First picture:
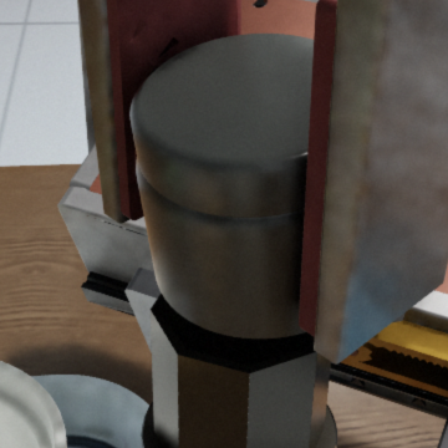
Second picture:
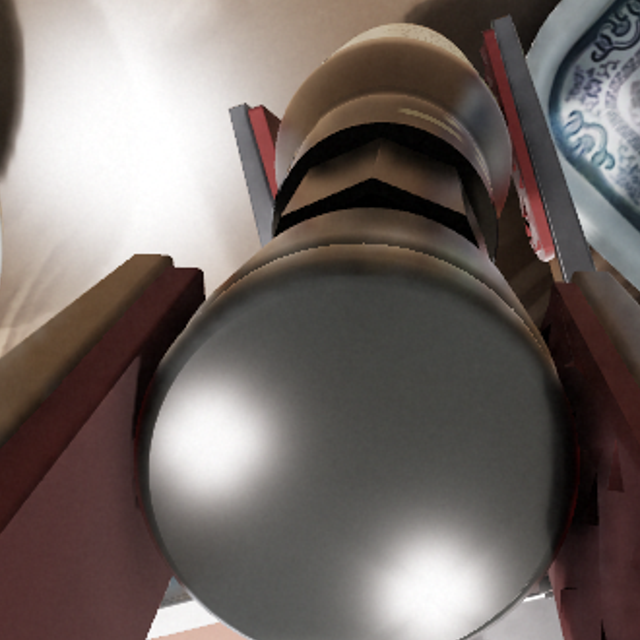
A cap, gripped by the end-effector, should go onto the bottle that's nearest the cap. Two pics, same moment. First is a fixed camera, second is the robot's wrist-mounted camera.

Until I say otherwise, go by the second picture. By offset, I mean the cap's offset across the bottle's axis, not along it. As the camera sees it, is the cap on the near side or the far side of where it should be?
the far side

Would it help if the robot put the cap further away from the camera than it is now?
No

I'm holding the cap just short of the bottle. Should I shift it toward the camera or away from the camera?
I should shift it toward the camera.

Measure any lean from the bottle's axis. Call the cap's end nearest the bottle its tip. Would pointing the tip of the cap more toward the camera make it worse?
No

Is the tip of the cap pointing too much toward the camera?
No

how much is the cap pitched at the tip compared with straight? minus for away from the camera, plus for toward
-8.0°
